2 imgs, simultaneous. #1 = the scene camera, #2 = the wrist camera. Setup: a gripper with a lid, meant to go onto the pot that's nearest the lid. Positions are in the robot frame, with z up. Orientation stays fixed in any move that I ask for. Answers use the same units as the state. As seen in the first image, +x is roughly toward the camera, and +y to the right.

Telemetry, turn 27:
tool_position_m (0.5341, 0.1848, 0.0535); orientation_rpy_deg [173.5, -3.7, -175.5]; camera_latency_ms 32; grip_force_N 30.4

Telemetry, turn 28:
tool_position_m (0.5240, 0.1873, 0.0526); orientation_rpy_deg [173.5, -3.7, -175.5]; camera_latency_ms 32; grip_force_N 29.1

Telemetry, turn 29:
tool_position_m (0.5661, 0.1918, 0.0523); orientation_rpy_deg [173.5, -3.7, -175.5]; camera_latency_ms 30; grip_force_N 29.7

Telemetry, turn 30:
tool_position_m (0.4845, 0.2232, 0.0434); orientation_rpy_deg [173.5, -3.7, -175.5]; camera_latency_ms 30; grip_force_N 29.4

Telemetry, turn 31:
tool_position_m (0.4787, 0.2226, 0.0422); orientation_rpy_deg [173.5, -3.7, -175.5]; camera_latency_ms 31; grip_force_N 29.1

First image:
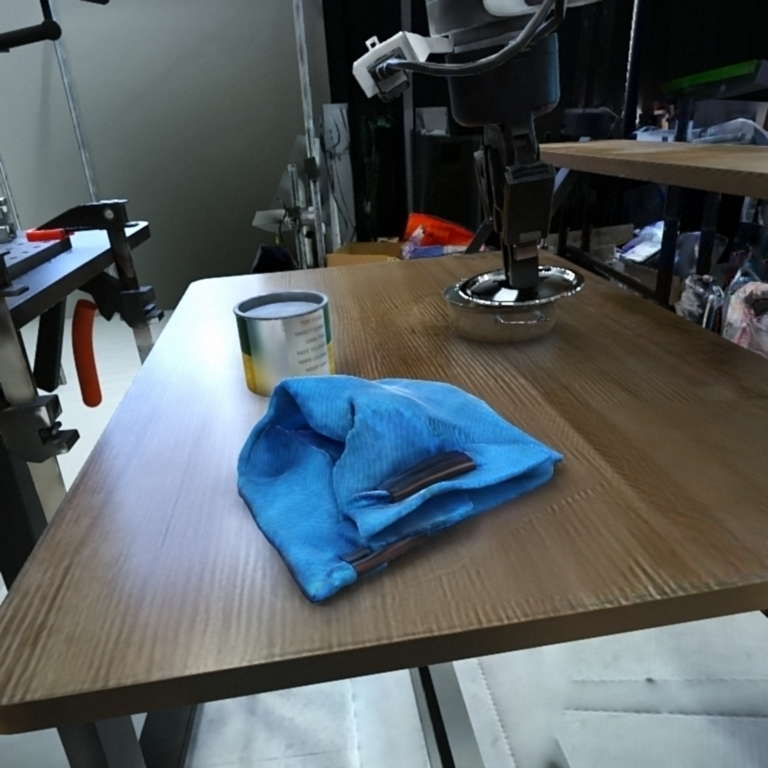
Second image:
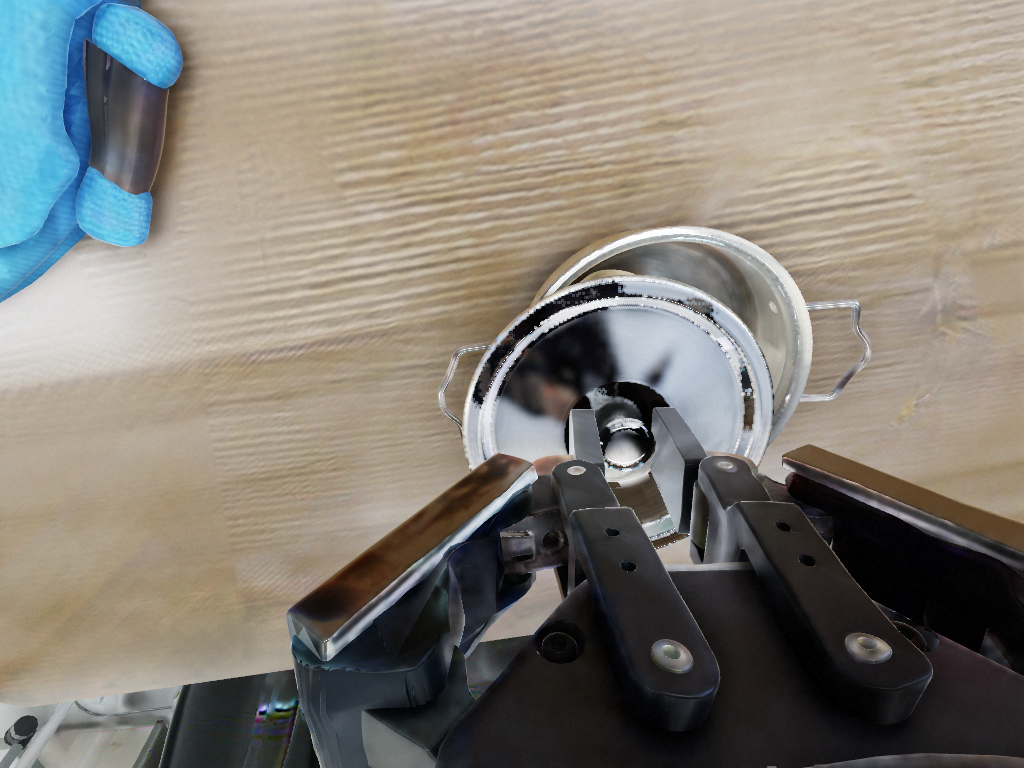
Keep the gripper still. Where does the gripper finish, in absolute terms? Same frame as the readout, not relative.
(0.4787, 0.2226, 0.0422)
